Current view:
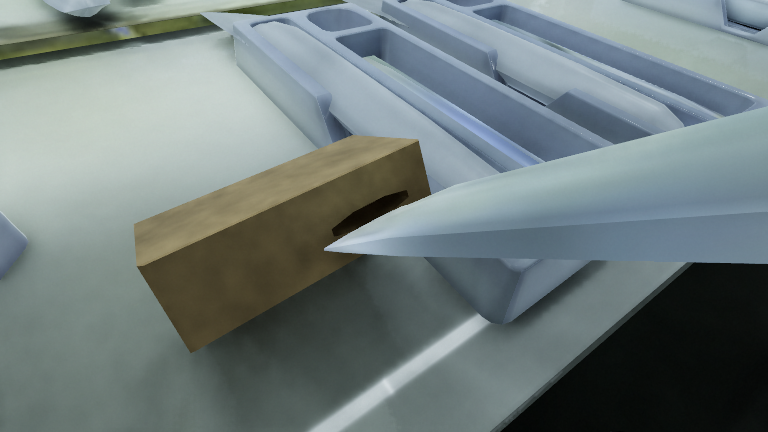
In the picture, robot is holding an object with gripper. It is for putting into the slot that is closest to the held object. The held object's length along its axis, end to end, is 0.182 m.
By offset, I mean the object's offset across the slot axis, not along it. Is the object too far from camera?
No
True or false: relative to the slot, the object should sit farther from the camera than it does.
True
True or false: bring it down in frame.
False
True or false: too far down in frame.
True
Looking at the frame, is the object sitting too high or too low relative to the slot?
Too low
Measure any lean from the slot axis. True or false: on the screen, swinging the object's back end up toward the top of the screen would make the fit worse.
True
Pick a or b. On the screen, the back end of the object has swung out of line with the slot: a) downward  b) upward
b
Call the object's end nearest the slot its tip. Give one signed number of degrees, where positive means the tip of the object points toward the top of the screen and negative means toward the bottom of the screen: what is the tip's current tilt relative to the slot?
-13
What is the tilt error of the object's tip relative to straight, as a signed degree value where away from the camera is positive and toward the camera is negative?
+12°
